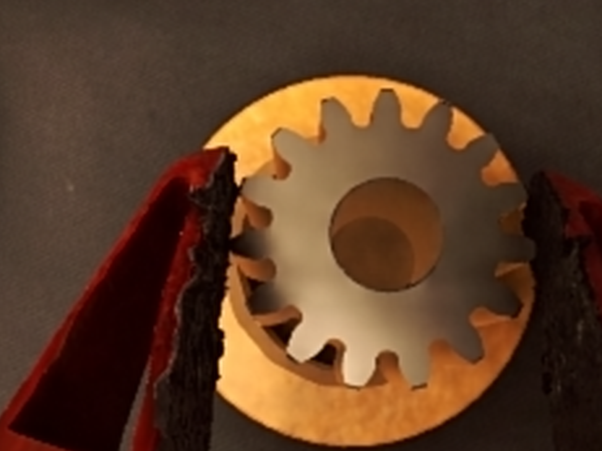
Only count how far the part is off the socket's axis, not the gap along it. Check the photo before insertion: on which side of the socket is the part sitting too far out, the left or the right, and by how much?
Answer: The right, 3 mm

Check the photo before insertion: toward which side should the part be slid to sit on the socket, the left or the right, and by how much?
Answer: The left, 3 mm

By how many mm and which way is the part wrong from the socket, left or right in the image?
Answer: 3 mm right

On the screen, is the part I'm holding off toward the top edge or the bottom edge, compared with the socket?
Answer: bottom

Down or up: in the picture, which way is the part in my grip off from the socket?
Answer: down

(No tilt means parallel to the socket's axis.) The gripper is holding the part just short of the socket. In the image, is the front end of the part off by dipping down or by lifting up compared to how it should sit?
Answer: down

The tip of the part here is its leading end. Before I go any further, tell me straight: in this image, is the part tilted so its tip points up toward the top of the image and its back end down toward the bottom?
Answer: No

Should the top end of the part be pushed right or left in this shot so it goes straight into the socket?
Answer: Left.

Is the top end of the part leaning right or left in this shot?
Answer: Right.
